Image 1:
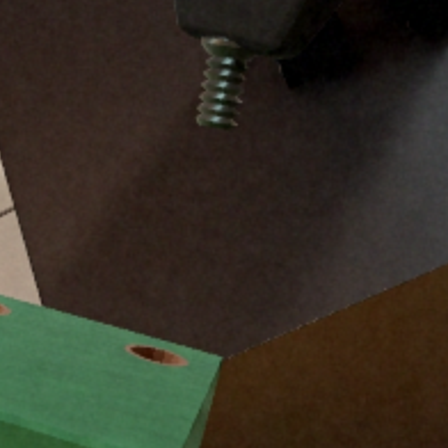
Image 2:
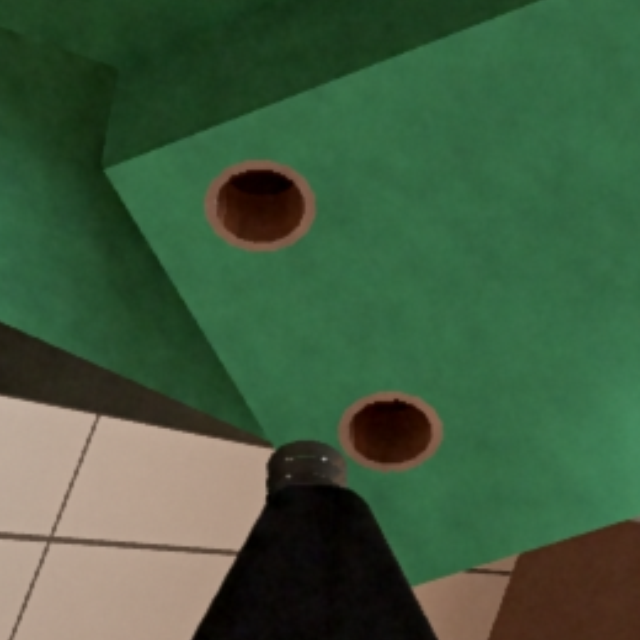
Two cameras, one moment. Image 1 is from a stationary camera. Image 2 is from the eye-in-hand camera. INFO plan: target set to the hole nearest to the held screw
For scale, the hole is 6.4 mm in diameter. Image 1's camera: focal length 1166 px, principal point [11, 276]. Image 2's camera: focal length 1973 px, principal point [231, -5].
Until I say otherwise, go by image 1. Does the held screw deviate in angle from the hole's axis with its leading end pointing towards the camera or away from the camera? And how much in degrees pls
Towards, 2°

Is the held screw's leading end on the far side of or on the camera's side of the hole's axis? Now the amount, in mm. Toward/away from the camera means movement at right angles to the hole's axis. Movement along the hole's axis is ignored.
Camera's side, 4.2 mm

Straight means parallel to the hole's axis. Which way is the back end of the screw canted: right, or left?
It's canted left.

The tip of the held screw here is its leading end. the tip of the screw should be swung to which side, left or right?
left
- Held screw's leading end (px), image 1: [214, 127]
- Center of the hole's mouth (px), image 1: [156, 355]
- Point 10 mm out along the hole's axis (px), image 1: [176, 277]
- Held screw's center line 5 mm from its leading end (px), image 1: [223, 83]
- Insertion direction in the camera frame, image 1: [-0.22, 0.96, 0.20]
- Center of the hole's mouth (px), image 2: [260, 206]
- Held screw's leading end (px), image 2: [307, 461]
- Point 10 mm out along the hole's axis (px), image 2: [255, 292]
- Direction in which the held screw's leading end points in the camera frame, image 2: [0.04, -0.54, 0.84]
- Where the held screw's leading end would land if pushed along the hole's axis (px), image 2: [310, 183]
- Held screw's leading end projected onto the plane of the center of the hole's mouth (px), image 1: [154, 362]
